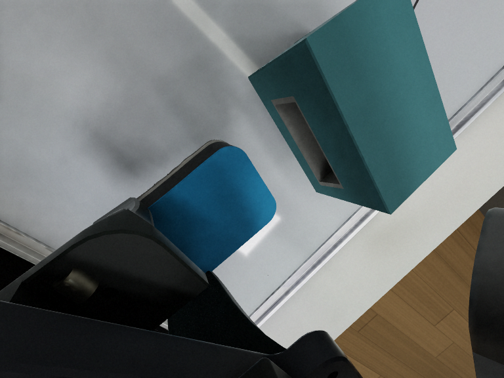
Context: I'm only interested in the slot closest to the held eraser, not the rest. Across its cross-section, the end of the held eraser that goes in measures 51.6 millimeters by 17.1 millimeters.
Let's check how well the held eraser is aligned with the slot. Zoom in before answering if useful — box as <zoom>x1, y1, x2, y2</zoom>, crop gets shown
<zoom>110, 0, 360, 250</zoom>
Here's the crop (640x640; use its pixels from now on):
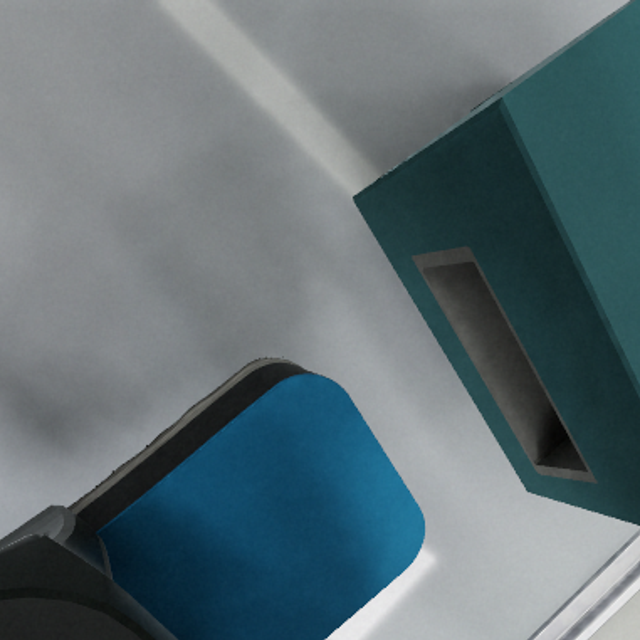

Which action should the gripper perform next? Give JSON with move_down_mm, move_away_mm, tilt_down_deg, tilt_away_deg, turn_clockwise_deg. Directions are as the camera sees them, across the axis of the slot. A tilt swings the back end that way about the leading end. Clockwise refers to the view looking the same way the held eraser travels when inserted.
{"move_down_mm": 7.2, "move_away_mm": 2.1, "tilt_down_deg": 0, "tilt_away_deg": -1, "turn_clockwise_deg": -10}
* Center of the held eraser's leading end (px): (369, 441)
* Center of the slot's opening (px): (506, 373)
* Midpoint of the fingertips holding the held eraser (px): (127, 631)
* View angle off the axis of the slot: 64°
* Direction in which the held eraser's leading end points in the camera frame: [0.76, -0.63, 0.17]
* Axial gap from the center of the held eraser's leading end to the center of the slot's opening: 33.5 mm
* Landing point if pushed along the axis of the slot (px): (488, 344)
